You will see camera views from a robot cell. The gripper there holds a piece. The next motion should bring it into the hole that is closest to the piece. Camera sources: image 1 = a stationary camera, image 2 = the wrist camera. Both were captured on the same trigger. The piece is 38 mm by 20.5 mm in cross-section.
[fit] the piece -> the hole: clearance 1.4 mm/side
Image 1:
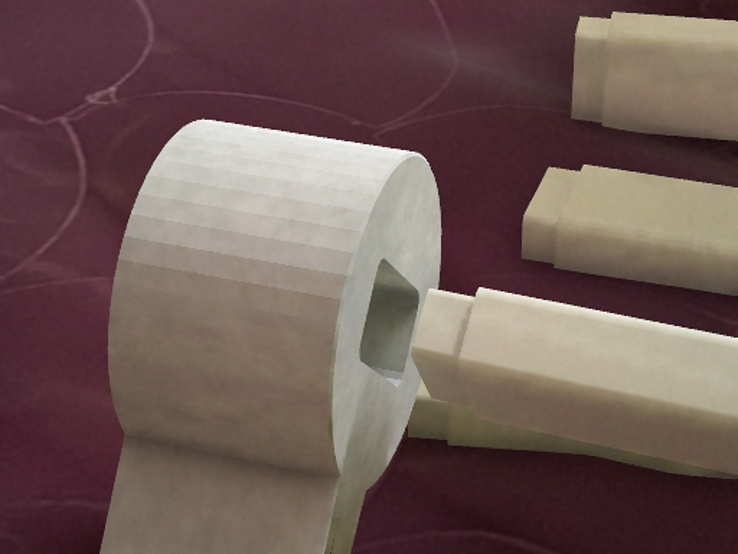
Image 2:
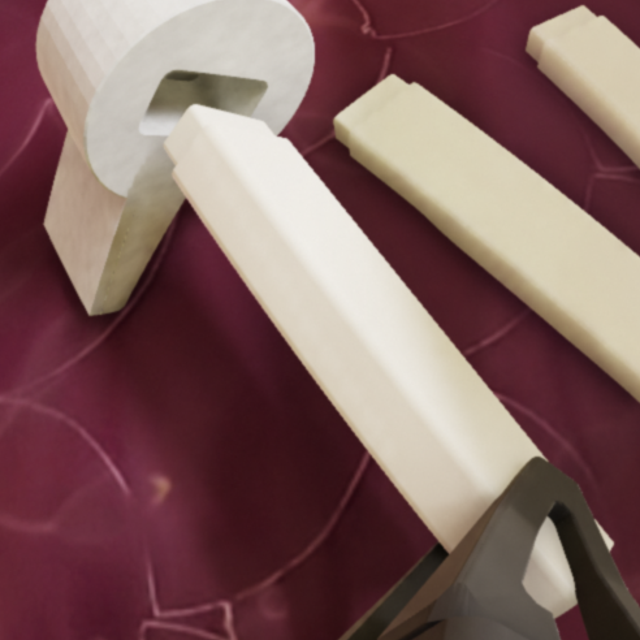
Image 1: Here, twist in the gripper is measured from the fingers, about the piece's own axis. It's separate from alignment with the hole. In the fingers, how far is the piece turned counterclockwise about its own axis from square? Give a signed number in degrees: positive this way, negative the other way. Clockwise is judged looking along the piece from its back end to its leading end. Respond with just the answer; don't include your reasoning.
-9
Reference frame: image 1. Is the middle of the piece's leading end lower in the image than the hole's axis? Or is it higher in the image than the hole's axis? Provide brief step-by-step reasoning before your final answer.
Leading end at (430,345), hole at (390,324)
Gap along the axis ≈ 10.2 mm
Pushed straight in, it lands at (388,337)
Its miss has a component of 12.9 px down in the image
Scale that way ≈ 4.42 px/mm
Offset = 12.9 / 4.42 = 2.9 mm
=> lower
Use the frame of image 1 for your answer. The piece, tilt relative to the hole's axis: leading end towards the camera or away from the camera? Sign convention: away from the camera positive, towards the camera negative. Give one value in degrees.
-2
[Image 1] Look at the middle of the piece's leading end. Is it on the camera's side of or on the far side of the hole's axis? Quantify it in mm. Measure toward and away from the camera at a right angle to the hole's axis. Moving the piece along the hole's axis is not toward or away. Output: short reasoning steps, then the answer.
Image 1: leading end at (430,345), hole at (390,324)
Image 2: leading end at (215,133), hole at (205,106)
Let g be the gap along the axis, d the offset away from image 1's camera, and s the offset downward in image 1
s ≈ 2.9 mm
In image 1 it looks 9.7 mm out along the axis: 0.96 g + 0.27 d = 9.7
In image 2 it looks -2.3 mm across the axis (right is positive): 0.69 d - 0.72 s = -2.3
Solving: g = 10.2 mm, d = -0.3 mm
=> camera's side, 0.3 mm
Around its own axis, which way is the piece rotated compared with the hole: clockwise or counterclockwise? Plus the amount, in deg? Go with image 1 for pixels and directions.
clockwise, 9 degrees
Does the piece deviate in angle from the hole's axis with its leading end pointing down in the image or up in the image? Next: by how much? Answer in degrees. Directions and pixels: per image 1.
up, 1 degree
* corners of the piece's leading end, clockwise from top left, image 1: (429,285), (450,336), (432,401), (410,354)
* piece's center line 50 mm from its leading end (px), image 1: (650,390)
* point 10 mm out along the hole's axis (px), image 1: (432,332)
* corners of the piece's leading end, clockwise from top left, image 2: (191,103), (267,122), (237,160), (160,148)
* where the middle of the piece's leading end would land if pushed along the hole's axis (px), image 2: (201,113)
